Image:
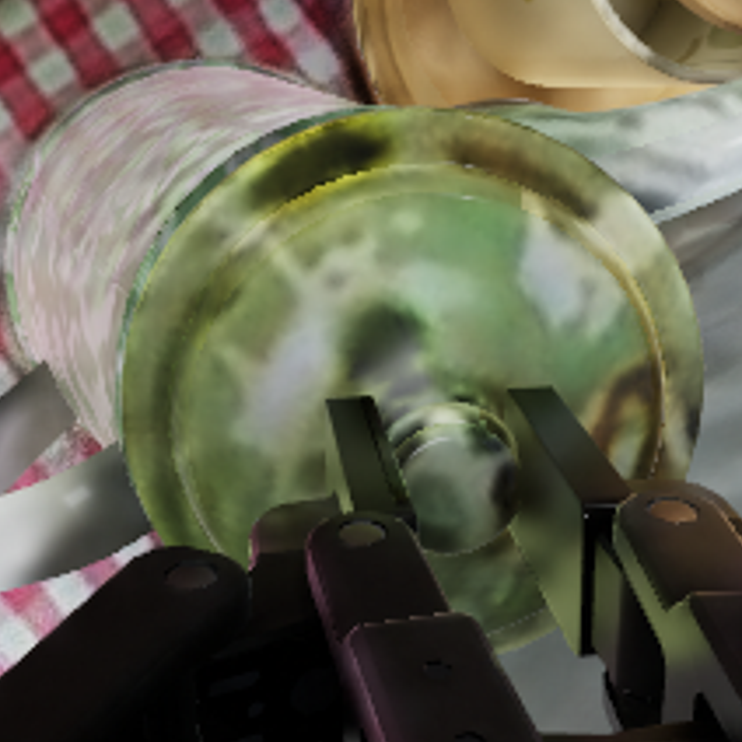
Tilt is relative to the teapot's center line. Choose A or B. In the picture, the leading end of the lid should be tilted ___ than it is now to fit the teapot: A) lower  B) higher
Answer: A
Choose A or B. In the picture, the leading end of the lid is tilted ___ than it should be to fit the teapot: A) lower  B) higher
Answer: B
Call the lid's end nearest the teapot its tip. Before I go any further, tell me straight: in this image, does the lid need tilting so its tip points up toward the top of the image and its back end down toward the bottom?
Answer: No
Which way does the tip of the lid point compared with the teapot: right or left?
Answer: Right
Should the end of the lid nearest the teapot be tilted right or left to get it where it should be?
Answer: left
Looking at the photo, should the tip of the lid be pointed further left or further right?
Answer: It should be pointed further left.
